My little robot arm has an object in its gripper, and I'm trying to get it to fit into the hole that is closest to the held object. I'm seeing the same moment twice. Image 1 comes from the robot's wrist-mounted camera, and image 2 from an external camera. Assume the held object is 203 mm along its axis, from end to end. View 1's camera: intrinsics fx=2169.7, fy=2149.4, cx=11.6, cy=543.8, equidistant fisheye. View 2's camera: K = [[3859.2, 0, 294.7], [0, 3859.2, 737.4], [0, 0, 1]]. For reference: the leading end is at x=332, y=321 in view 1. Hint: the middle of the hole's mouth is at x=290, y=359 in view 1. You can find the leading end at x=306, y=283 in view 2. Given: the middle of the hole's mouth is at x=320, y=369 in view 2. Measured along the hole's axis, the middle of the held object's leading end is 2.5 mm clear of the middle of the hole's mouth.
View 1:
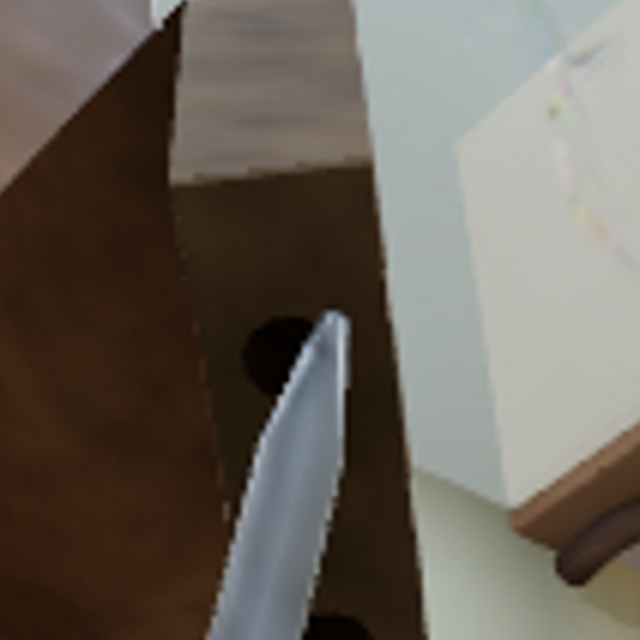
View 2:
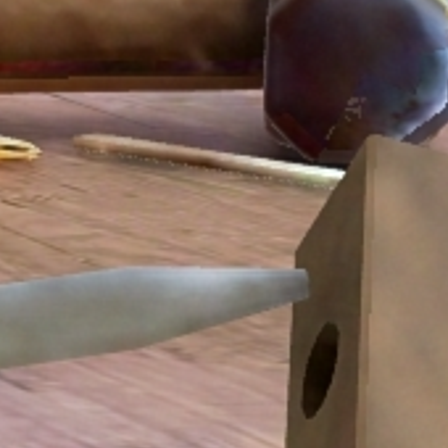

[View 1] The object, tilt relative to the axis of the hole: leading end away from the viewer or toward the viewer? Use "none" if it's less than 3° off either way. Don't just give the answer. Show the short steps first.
If it were straight, the object would be seen about 28° from end-on
It's seen about 47° from end-on
Its back end leans 47 - 28 = 19° away from the viewer, so its leading end points toward the viewer
Answer: toward
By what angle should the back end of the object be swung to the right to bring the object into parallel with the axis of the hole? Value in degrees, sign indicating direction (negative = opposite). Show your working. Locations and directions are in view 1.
Leading end at x=332, y=321
20 mm back along its center line: x=273, y=546
If it were straight, that would be at x=340, y=475
The difference has a component of 70.2 px to the left
At about 16.16 px/mm, that's 70.2 / 16.16 = 4.3 mm
Its back end leans asin(4.3 / 20) = 12° that way, so its leading end points to the right
Answer: 12
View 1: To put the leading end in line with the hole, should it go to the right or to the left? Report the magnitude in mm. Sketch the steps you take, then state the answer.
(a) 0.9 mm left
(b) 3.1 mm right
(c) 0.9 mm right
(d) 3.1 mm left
Leading end at x=332, y=321, hole at x=290, y=359
Gap along the axis ≈ 2.5 mm
Pushed straight in, it lands at x=331, y=304
Its miss has a component of 43.7 px to the right
Scale that way ≈ 14.25 px/mm
Offset = 43.7 / 14.25 = 3.1 mm
Answer: d
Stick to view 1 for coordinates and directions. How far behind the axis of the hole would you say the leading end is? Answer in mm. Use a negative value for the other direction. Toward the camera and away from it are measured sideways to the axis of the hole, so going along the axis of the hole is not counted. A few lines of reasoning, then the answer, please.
View 1: leading end at x=332, y=321, hole at x=290, y=359
View 2: leading end at x=306, y=283, hole at x=320, y=369
Let g be the gap along the axis, d the offset away from view 1's camera, and s the offset to the right in view 1
s ≈ 3.1 mm
In view 1 it looks -2.6 mm out along the axis: 0.49 g + 0.87 d - 0.02 s = -2.6
In view 2 it looks 2.3 mm out along the axis: 0.96 g - 0.15 d - 0.23 s = 2.3
Solving: g = 2.5 mm, d = -4.3 mm
Answer: -4.3
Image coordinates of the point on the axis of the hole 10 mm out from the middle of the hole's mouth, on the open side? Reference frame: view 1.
x=291, y=431
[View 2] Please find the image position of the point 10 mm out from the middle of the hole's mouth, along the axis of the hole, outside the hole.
x=179, y=332
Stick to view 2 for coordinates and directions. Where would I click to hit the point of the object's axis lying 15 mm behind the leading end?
x=85, y=314
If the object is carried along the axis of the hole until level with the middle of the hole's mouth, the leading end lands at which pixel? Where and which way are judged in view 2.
x=341, y=293
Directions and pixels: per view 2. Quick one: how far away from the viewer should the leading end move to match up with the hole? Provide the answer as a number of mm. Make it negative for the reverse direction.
0.2
